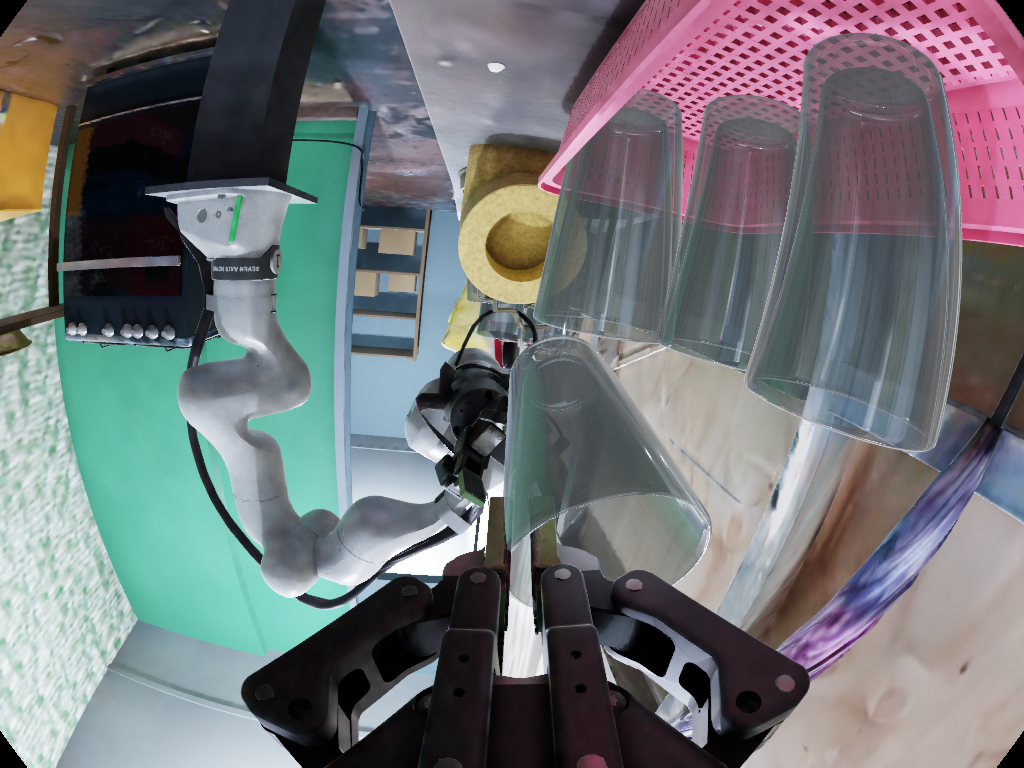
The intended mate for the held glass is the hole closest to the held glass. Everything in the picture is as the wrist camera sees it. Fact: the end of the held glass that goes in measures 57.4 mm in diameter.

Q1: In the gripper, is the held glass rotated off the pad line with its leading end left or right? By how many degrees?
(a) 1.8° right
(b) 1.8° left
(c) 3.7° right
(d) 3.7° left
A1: d

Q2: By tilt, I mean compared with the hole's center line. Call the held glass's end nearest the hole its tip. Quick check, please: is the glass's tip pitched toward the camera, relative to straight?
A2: No

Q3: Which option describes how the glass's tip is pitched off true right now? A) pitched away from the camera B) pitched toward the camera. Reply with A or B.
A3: A

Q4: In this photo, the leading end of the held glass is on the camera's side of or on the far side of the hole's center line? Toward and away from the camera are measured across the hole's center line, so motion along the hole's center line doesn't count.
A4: far side

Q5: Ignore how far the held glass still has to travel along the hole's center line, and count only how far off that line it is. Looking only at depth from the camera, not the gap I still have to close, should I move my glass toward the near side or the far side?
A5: Toward the near side.

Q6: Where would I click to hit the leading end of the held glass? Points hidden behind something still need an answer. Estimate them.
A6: [558, 377]

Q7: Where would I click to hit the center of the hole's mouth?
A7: [523, 247]

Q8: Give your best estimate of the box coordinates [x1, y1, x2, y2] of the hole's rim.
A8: [485, 210, 561, 281]

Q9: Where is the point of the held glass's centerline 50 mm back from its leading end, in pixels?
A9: [574, 435]

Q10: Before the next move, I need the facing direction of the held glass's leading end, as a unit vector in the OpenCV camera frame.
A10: [-0.06, -0.53, 0.84]

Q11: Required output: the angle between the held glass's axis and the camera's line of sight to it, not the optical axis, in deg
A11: 32.9°

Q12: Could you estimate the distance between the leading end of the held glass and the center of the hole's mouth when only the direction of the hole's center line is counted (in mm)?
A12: 122 mm

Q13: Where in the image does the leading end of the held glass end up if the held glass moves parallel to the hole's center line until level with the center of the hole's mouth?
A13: [530, 282]

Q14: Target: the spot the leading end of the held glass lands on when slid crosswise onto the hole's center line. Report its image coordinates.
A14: [551, 332]
